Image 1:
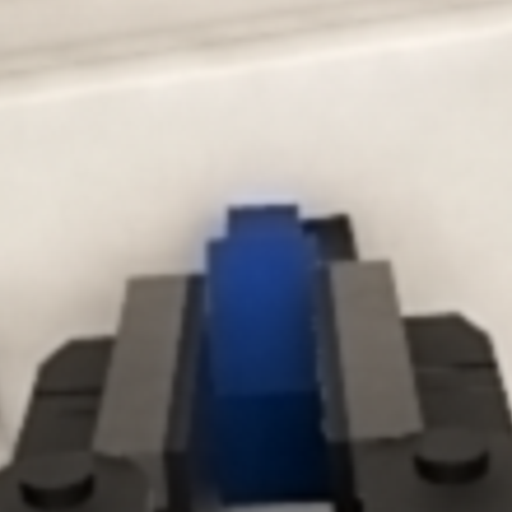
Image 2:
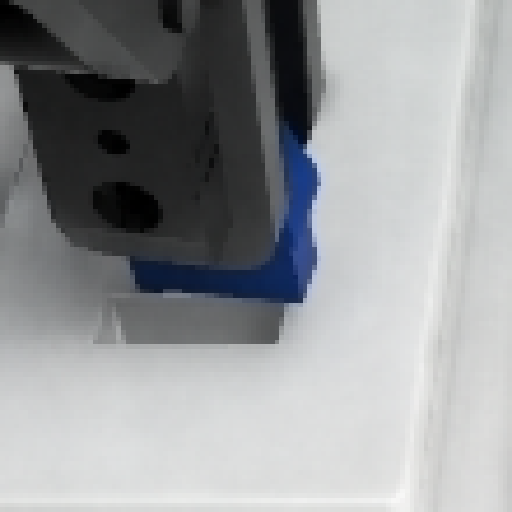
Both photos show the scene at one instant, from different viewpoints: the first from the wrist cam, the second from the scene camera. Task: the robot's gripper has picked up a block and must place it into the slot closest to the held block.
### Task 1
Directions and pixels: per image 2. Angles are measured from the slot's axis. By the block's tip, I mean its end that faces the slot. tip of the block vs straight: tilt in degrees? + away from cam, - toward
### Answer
+4°
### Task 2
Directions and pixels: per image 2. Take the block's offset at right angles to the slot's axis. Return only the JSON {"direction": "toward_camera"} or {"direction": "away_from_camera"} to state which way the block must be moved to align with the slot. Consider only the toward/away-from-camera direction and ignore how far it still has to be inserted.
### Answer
{"direction": "toward_camera"}
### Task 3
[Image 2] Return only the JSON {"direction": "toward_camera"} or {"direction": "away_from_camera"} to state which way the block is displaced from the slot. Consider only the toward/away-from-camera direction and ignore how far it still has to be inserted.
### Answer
{"direction": "away_from_camera"}
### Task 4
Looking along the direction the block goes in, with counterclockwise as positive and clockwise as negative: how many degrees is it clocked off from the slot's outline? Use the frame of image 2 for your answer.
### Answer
-7°
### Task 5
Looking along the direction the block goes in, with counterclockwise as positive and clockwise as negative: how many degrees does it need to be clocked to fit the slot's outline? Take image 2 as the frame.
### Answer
7°
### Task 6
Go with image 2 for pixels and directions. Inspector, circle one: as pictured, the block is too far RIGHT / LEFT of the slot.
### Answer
Right
